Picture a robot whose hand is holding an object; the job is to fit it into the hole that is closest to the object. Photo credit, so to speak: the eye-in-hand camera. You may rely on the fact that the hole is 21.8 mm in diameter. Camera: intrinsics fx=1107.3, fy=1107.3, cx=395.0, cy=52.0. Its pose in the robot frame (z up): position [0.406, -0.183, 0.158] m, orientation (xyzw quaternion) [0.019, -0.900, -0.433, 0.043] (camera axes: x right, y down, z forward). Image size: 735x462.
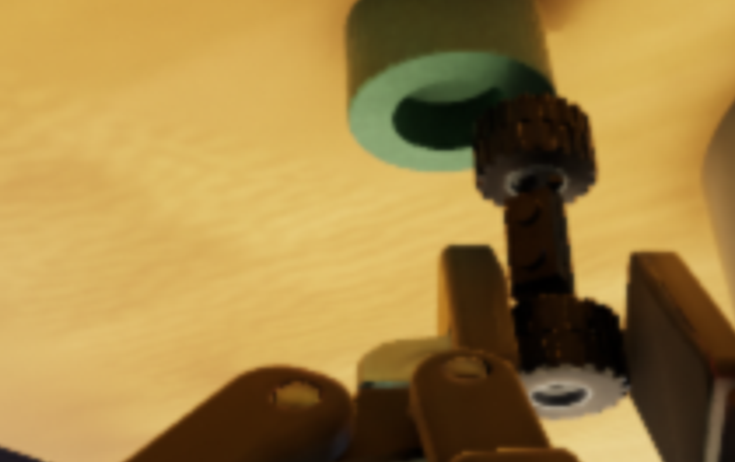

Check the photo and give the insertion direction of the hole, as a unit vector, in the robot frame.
[0.00, 0.00, -1.00]
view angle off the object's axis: 54°
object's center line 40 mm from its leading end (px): (553, 340)
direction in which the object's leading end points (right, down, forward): [-0.01, -0.77, 0.64]
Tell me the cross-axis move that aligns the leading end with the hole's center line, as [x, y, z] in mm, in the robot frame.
[13.0, 2.8, 0.0]
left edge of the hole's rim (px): (392, 124)
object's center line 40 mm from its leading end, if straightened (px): (566, 343)
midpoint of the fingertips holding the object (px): (555, 309)
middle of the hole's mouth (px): (453, 116)
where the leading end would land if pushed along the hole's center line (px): (527, 106)
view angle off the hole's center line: 55°
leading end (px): (530, 127)
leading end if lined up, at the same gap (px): (455, 137)
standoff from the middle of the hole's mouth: 4 mm
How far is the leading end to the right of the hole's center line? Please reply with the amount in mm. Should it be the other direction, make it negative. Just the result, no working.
13
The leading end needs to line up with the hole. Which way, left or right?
left
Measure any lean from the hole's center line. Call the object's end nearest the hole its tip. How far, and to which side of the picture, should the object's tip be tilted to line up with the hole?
3° to the left
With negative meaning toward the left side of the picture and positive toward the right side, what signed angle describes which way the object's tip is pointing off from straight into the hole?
+3°
